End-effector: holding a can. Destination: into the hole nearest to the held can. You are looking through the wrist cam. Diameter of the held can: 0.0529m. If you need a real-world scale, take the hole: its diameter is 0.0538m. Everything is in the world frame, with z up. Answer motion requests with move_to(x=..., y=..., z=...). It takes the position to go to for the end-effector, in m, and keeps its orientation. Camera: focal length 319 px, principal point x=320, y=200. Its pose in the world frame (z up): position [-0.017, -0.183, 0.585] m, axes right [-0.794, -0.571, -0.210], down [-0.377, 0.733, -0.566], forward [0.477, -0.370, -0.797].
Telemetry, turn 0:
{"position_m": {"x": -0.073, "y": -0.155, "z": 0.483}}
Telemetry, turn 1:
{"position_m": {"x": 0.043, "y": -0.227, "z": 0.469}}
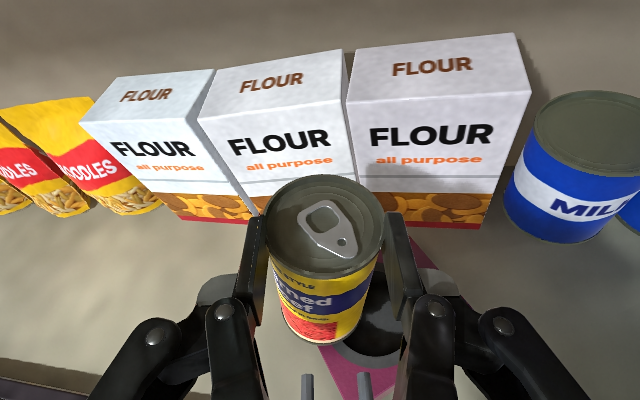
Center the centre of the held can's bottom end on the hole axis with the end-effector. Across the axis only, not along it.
move_to(x=0.015, y=-0.241, z=0.469)

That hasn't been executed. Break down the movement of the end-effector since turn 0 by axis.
{"x": 0.116, "y": -0.072, "z": -0.014}

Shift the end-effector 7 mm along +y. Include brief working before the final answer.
Now at {"x": 0.043, "y": -0.227, "z": 0.469}
Move by {"x": 0.000, "y": 0.007, "z": 0.000}
x: 0.043 + 0.000 = 0.043
y: -0.227 + 0.007 = -0.220
z: 0.469 + 0.000 = 0.469
Final answer: move_to(x=0.043, y=-0.220, z=0.469)
